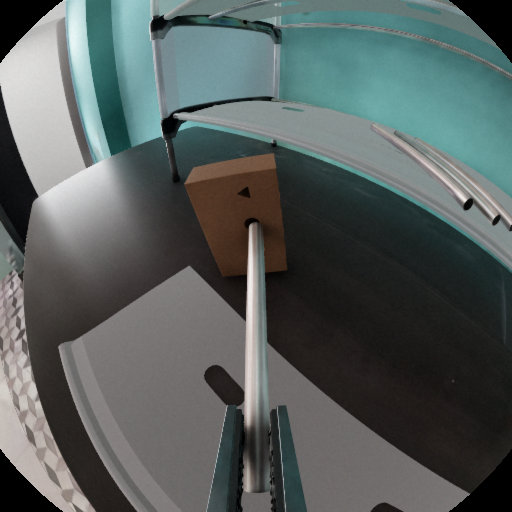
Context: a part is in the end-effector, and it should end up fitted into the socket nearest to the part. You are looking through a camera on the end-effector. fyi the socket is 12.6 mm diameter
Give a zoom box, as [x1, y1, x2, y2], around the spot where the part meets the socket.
[200, 200, 300, 300]
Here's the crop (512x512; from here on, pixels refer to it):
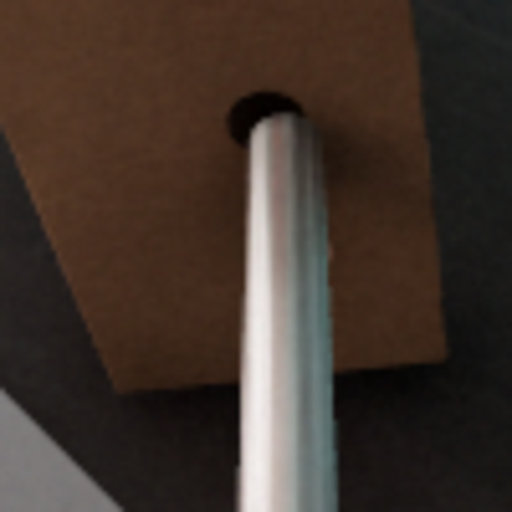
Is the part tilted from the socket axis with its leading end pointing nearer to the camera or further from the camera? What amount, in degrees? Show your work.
Leading end at (286, 141)
50 mm back along its center line: (287, 385)
If it were straight, that would be at (284, 390)
The difference has a component of 4.3 px nearer to the camera
At about 4.81 px/mm, that's 4.3 / 4.81 = 0.9 mm
Its rear end leans asin(0.9 / 50) = 1° that way, so its leading end points further from the camera
Answer: 1 degree further
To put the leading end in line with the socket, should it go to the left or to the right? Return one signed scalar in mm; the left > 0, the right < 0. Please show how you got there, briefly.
Leading end at (286, 141), socket at (266, 123)
Gap along the axis ≈ 1.2 mm
Pushed straight in, it lands at (286, 136)
Its miss has a component of 19.7 px to the right
Scale that way ≈ 6.28 px/mm
Offset = 19.7 / 6.28 = 3.1 mm
Answer: 3.1
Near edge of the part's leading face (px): (286, 112)
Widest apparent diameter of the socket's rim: 80 px
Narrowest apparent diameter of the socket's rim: 62 px
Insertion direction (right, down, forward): [0.00, -0.73, 0.69]
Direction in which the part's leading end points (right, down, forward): [0.00, -0.72, 0.70]
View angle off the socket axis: 38 degrees
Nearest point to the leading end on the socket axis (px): (266, 127)
